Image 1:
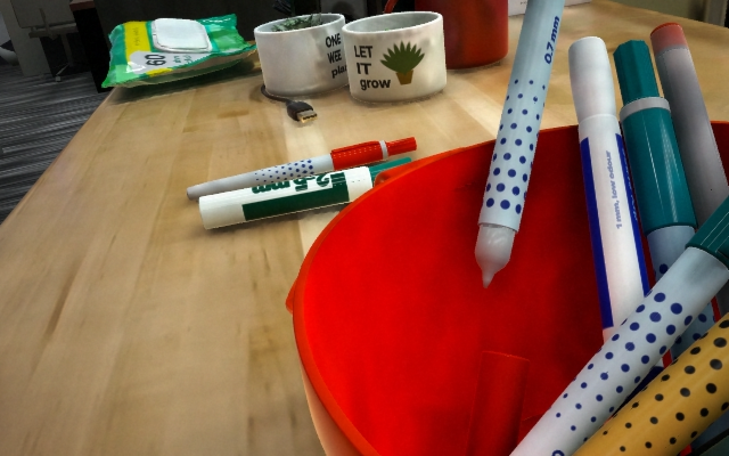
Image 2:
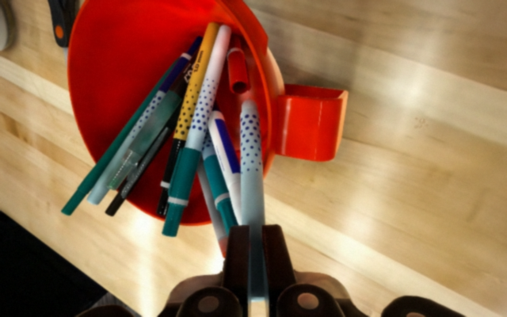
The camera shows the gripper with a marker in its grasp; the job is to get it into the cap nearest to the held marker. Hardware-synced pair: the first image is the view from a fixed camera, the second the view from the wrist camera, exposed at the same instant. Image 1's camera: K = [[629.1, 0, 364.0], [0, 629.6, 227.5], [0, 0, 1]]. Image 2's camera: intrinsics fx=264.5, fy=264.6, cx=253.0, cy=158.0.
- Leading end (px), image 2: [249, 96]
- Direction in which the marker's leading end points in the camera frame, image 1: [-0.24, 0.96, -0.16]
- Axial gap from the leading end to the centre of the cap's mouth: 15 mm
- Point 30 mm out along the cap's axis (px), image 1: [525, 234]
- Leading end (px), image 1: [485, 287]
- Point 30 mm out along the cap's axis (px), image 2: [244, 123]
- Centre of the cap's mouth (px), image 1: [505, 355]
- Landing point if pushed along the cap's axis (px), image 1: [474, 349]
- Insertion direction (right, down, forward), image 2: [-0.11, -0.81, 0.58]
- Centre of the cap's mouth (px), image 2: [239, 87]

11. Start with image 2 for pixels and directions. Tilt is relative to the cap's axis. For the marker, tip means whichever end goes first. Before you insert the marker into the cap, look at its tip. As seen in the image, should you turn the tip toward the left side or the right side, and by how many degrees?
The left side, 4 degrees

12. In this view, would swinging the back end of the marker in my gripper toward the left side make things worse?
Yes

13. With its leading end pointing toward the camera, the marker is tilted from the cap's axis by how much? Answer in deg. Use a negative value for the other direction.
-1
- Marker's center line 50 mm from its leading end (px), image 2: [251, 171]
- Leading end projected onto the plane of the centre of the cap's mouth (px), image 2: [246, 79]

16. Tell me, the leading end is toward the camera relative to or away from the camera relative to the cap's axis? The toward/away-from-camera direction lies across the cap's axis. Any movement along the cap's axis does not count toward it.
Toward

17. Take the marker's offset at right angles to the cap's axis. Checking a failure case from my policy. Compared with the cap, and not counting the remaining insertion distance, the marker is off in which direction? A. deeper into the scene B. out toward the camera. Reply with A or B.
B
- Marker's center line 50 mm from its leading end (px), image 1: [525, 98]
